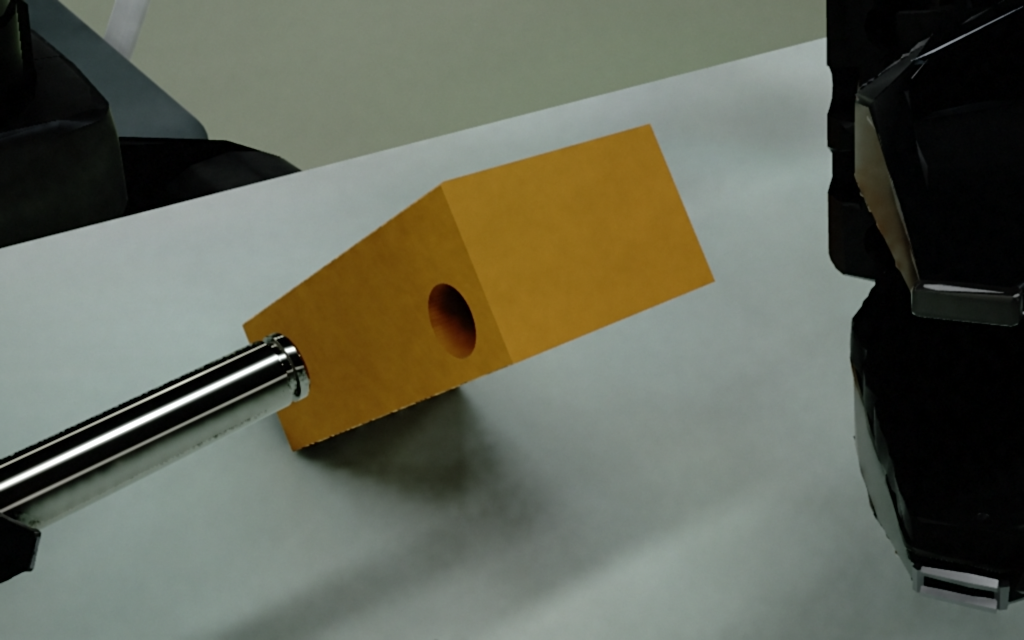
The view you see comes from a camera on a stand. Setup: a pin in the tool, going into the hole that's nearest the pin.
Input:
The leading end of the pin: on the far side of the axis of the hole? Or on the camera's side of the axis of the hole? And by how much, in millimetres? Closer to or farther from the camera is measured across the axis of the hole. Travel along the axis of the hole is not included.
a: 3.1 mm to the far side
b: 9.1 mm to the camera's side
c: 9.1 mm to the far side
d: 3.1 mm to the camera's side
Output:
c
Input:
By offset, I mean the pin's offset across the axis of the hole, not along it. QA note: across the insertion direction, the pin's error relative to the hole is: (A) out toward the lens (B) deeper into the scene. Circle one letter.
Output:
B
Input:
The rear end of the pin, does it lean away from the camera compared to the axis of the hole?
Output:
Yes
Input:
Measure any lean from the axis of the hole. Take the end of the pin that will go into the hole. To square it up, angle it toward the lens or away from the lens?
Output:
Away from the lens
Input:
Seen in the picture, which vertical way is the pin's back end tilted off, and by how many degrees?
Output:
Down, 6°
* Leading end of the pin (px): [292, 363]
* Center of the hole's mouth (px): [451, 321]
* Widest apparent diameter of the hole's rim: 79 px
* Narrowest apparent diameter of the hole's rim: 42 px
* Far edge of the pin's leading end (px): [279, 368]
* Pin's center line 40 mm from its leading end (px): [64, 473]
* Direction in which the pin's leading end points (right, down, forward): [0.75, -0.39, 0.53]
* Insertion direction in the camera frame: [0.77, -0.29, 0.57]
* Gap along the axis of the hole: 27.0 mm
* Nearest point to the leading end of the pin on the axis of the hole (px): [319, 370]
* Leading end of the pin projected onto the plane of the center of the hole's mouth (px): [421, 317]
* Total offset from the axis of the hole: 9.4 mm
